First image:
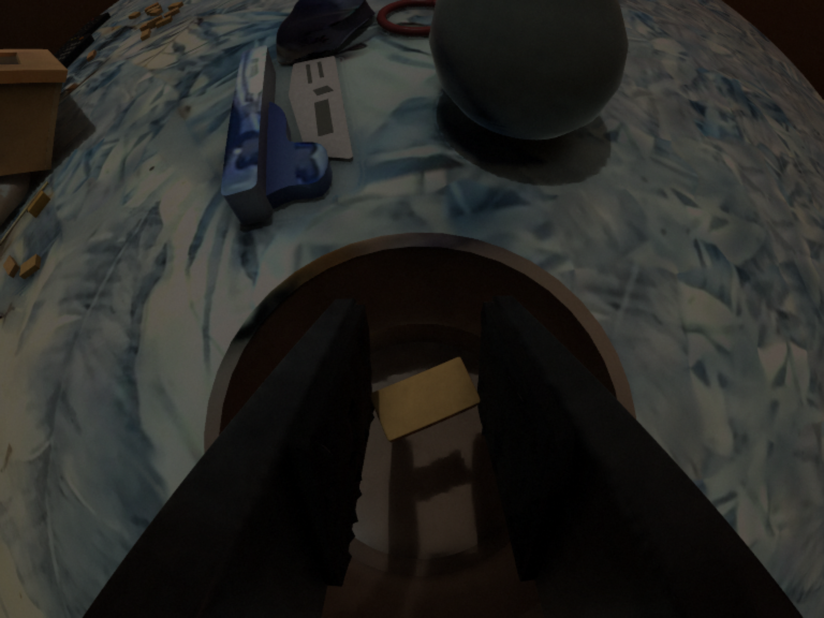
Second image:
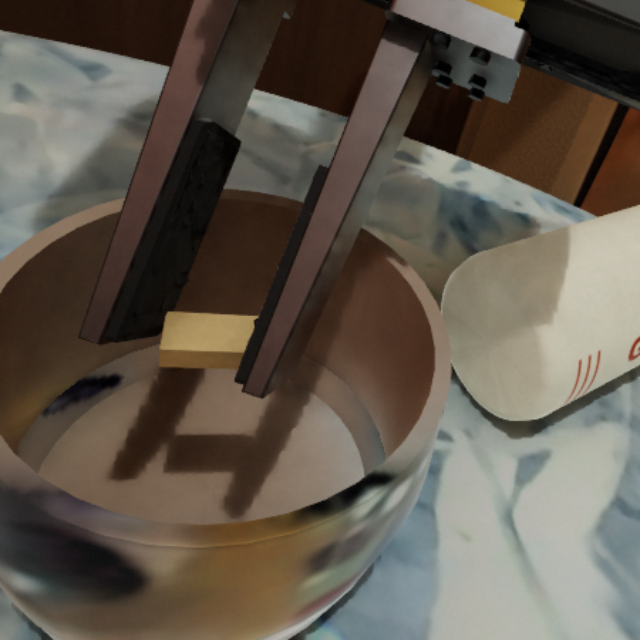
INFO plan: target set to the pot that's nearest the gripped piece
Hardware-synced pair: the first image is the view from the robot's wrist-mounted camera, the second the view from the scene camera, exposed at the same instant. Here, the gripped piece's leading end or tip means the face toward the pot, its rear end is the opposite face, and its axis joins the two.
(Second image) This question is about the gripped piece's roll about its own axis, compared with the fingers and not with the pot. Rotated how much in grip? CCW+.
+22°
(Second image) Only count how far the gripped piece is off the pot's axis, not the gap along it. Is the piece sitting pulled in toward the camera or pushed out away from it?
Pulled in toward the camera, 6.5 mm.
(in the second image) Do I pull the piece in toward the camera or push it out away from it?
Push it out away from the camera, 6.5 mm.
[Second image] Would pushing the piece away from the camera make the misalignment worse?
No
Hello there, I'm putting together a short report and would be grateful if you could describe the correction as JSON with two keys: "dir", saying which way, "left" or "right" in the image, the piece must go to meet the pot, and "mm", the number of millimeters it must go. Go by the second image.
{"dir": "right", "mm": 3.7}
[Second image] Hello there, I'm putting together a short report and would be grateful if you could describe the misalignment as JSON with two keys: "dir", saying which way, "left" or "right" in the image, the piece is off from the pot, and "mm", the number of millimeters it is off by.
{"dir": "left", "mm": 3.7}
